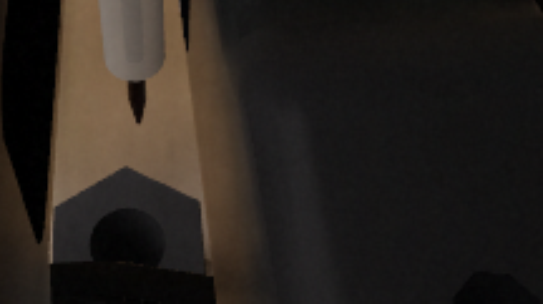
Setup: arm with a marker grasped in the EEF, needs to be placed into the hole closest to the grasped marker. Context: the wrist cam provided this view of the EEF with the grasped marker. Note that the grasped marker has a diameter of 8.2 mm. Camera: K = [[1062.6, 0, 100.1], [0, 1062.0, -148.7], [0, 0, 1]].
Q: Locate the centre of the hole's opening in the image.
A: (127, 243)
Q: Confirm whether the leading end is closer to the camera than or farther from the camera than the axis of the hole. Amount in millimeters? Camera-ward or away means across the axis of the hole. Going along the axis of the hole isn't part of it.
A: Farther, 1.7 mm
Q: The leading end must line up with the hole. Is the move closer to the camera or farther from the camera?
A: Closer
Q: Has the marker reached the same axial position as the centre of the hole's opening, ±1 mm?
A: No
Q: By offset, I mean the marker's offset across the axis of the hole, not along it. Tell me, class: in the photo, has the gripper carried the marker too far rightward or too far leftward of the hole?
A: It has carried it too far rightward.
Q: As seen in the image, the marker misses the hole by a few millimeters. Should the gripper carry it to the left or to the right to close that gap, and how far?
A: To the left, 3.9 mm
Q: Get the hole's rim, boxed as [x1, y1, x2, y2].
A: [89, 207, 165, 280]
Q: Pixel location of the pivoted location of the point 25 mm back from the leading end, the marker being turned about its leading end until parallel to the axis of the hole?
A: (128, 14)
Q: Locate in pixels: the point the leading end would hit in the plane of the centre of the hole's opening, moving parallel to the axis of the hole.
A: (149, 230)
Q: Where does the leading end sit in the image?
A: (138, 121)
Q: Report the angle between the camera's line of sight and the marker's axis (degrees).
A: 33°
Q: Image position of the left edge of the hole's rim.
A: (89, 247)
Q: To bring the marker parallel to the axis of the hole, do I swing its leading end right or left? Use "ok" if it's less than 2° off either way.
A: ok
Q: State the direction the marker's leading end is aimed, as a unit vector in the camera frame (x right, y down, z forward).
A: [0.06, 0.73, 0.68]
